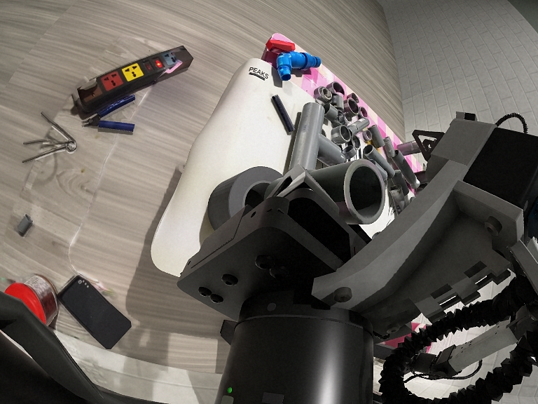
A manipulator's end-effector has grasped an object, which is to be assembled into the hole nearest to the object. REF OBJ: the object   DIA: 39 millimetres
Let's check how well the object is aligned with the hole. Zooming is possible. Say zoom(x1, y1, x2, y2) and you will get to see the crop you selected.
zoom(220, 80, 430, 290)
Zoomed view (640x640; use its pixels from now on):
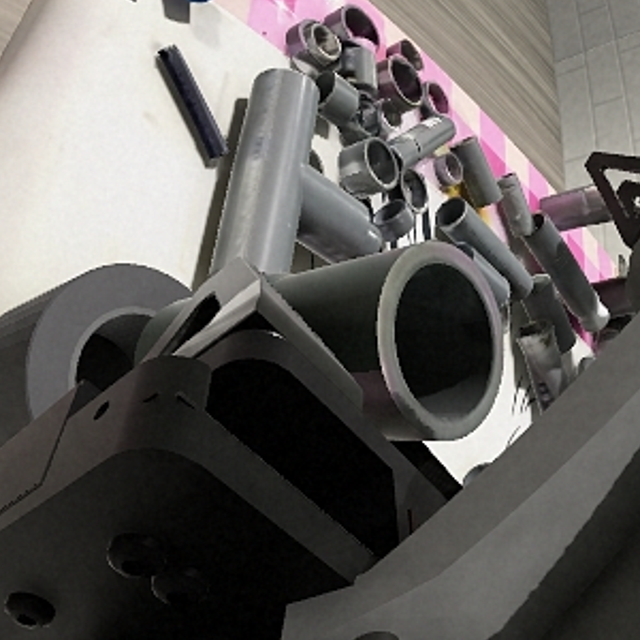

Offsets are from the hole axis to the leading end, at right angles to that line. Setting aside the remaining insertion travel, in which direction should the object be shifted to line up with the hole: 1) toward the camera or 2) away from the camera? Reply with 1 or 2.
1

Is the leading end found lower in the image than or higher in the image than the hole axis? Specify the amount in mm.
1.9 mm higher

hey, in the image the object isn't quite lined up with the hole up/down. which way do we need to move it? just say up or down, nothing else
down

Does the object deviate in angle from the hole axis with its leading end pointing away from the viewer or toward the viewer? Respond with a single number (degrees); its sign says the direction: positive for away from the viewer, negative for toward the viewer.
7

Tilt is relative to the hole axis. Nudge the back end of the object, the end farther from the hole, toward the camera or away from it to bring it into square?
Away from it

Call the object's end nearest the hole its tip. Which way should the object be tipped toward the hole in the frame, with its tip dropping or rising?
dropping

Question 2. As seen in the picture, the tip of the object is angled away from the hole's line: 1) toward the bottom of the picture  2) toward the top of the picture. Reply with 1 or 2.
2
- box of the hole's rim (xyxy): [75, 313, 198, 456]
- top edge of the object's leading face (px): (185,297)
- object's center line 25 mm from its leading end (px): (247,361)
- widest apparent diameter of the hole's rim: 143 px
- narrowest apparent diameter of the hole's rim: 122 px
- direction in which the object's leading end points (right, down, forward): [-0.44, 0.05, 0.90]
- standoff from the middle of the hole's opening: 25.5 mm
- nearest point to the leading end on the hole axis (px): (189,375)
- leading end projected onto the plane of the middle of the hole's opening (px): (147,376)
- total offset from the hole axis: 3.5 mm
